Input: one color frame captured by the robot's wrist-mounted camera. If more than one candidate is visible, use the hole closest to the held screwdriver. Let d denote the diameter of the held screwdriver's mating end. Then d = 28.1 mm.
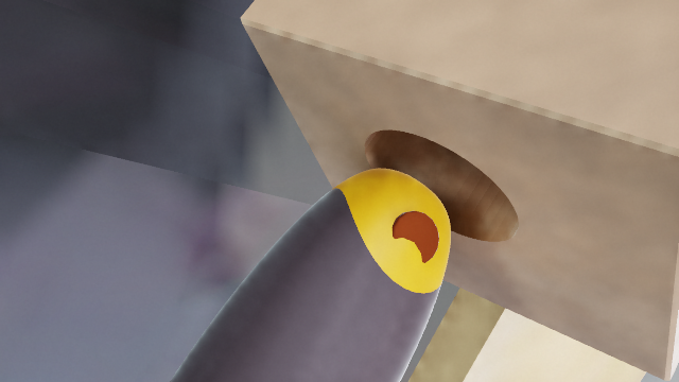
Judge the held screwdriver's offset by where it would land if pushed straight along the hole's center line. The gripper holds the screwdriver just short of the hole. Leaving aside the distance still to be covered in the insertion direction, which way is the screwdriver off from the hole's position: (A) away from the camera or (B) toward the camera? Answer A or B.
A
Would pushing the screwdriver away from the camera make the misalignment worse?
Yes
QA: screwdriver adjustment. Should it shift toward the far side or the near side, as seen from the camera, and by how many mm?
Near side, 5.2 mm
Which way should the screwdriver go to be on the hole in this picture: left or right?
right
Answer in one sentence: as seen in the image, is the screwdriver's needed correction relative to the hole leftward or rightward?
Its needed correction is rightward.
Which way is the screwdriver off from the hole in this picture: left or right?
left
